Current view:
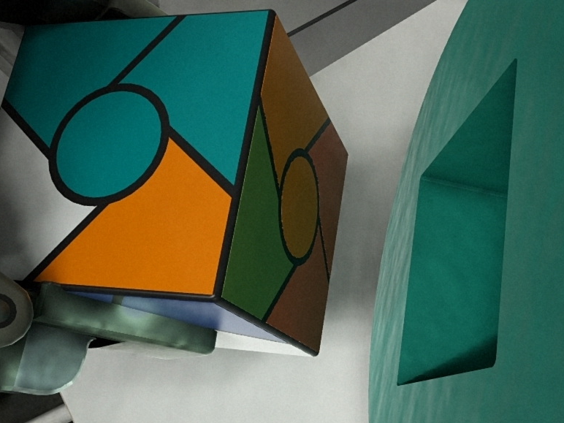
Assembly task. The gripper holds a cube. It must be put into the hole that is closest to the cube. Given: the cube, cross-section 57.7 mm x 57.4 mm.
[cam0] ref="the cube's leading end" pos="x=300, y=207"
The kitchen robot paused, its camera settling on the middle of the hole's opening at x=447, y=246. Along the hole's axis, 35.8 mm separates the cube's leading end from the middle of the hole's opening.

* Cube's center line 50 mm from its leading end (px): x=106, y=201
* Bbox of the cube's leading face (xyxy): [217, 4, 349, 358]
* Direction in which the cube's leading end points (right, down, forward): [0.96, 0.06, -0.26]
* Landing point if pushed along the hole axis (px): x=453, y=238
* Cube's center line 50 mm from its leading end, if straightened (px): x=61, y=159
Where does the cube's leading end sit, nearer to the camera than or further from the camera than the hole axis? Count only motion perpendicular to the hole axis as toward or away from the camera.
Nearer
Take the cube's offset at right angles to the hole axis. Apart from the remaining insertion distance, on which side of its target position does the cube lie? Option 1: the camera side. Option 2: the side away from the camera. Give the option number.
1
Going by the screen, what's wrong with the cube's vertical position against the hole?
It's high
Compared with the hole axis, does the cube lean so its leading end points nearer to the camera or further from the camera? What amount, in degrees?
Nearer, 24°
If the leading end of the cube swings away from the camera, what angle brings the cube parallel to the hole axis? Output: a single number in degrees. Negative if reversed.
24
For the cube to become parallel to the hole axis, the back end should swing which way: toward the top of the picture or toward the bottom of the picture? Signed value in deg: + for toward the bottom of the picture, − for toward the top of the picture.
-9
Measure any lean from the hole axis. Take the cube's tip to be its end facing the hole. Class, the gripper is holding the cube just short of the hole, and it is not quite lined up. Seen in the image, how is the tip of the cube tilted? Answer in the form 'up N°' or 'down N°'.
up 9°
